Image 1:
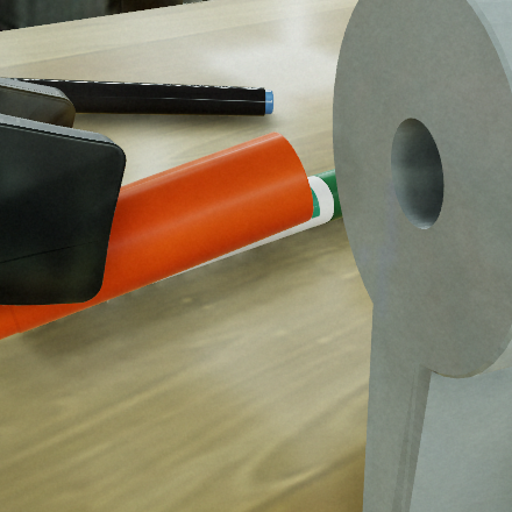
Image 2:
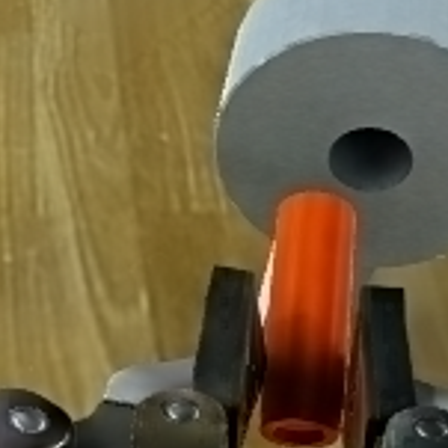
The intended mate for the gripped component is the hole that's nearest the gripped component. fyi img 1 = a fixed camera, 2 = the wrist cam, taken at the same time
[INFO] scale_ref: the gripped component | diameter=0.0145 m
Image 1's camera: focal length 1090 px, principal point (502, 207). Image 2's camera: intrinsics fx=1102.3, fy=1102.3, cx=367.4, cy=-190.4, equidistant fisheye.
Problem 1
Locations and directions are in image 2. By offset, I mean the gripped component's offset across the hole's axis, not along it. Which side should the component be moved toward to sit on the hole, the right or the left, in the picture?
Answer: right
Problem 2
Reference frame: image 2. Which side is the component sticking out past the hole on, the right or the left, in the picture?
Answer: left
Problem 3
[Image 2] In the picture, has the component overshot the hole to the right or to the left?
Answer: It has overshot to the left.
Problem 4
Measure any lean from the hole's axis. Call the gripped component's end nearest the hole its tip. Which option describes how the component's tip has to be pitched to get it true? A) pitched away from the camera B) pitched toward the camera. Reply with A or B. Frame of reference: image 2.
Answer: A
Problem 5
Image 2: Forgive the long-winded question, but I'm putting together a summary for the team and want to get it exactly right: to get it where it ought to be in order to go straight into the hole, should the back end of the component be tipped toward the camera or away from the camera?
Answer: Toward
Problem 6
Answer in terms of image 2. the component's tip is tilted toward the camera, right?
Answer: yes
